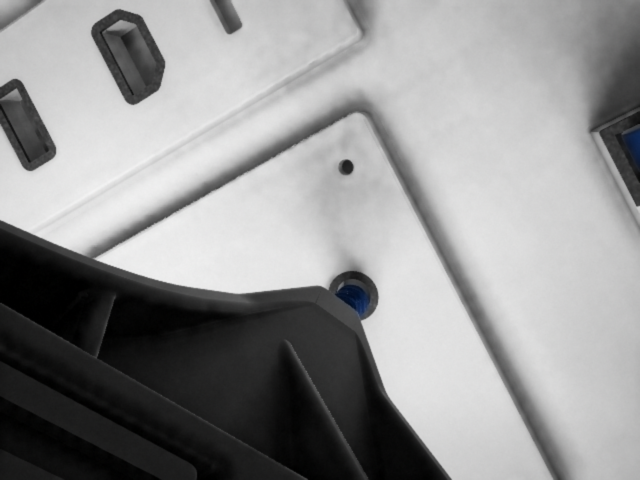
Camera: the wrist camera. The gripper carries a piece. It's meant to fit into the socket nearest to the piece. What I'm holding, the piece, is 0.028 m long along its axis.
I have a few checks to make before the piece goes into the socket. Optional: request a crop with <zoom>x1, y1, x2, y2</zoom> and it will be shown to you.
<zoom>310, 240, 410, 340</zoom>
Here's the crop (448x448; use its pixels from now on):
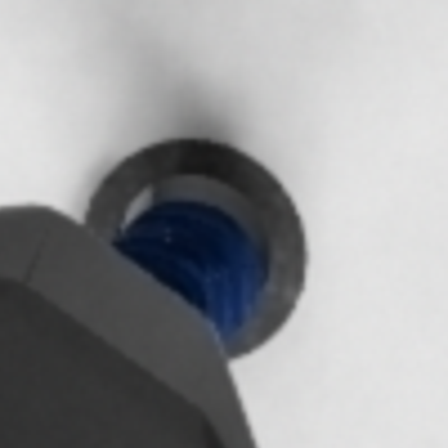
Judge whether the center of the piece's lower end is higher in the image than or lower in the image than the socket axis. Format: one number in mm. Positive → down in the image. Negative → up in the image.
0.2
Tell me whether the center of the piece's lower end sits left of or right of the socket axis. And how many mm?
0.5 mm right
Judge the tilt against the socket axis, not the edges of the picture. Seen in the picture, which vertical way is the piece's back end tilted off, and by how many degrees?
Down, 7°
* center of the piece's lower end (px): (190, 268)
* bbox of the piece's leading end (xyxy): [118, 197, 262, 339]
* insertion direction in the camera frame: [0.24, -0.14, 0.96]
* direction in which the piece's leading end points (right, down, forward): [0.32, -0.25, 0.92]
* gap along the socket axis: 3.1 mm
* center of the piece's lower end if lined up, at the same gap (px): (181, 264)
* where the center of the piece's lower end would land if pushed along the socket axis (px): (201, 257)
